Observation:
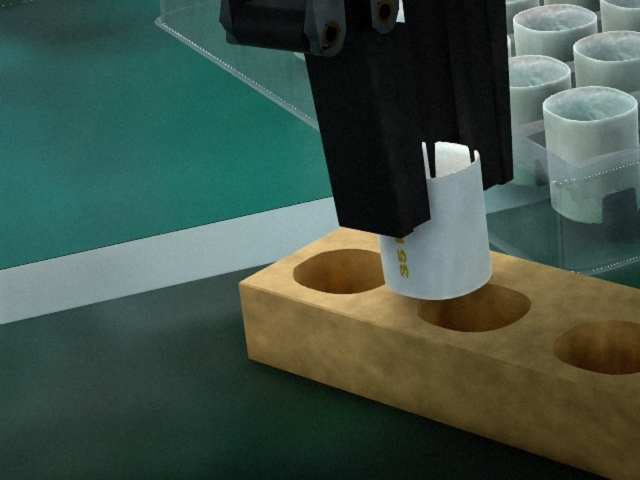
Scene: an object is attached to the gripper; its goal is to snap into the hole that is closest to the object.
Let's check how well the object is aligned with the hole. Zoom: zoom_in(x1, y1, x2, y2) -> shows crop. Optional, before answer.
zoom_in(280, 130, 570, 420)
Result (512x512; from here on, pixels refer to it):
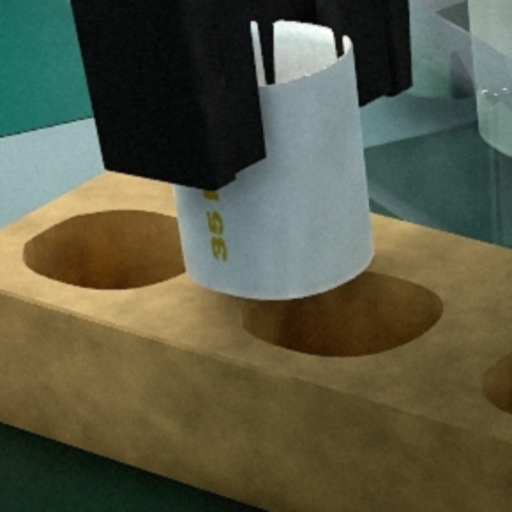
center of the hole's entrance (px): x=339, y=311
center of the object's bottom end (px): x=278, y=265
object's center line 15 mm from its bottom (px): x=266, y=176
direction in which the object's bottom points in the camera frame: [0.14, 0.92, 0.37]
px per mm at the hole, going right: 6.5
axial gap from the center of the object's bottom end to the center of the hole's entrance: 7.0 mm
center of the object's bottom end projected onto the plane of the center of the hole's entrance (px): x=281, y=306
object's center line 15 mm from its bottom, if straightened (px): x=270, y=177
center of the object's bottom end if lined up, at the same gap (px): x=336, y=270
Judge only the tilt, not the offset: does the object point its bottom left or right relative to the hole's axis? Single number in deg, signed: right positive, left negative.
2
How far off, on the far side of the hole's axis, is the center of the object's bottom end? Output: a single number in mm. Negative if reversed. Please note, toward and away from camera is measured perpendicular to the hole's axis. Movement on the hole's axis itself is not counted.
3.6
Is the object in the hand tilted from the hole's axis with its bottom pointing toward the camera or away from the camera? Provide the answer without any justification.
toward
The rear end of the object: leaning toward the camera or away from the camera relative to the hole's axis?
away
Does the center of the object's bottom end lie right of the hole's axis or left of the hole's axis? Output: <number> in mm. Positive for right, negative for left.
-8.9
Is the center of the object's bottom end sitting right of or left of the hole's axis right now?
left
